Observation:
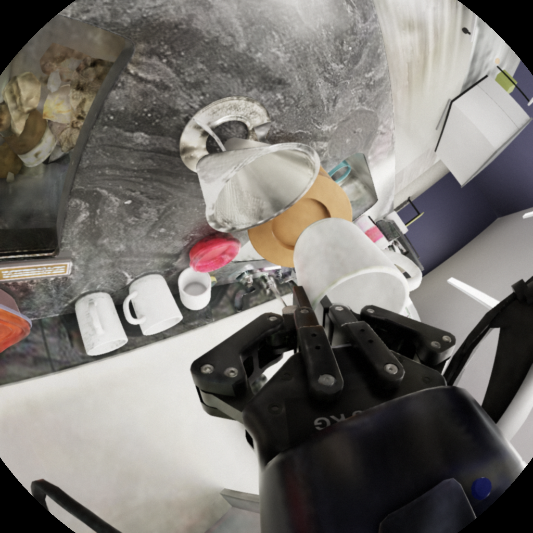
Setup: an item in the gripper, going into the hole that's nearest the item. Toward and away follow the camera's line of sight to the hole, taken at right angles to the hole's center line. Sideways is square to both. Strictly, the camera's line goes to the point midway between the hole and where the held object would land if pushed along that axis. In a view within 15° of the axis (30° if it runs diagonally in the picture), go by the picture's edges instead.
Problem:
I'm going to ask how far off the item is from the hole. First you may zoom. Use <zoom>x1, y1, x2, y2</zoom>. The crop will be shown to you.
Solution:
<zoom>190, 160, 400, 370</zoom>
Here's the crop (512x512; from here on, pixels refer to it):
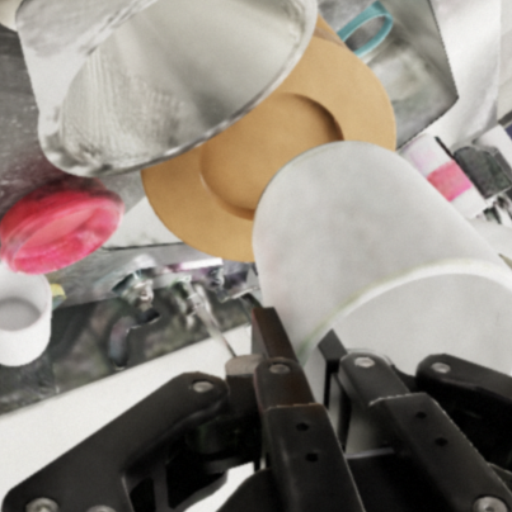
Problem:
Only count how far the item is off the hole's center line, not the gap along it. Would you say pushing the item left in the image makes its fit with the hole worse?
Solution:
No
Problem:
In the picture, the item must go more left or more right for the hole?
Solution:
More left
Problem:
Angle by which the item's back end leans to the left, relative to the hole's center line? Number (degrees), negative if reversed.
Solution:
0
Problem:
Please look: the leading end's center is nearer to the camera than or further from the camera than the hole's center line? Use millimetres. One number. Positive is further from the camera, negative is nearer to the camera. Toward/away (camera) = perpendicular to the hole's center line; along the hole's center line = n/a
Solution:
-7.2
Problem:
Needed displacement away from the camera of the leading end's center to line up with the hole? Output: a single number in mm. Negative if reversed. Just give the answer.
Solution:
7.2
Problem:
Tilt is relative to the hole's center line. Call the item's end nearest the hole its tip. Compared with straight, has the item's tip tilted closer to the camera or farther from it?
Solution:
Farther from the camera.
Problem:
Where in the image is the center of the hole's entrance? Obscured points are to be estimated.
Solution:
(274, 160)
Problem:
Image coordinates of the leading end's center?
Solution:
(338, 219)
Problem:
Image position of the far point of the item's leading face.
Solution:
(364, 279)
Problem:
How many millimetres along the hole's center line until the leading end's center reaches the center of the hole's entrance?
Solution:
72.7 mm
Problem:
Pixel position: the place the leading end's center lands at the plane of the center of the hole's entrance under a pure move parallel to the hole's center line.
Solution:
(294, 138)
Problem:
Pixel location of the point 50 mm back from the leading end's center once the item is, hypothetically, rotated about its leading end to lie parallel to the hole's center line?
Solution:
(380, 302)
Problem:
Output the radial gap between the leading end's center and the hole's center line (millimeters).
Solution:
16.7 mm
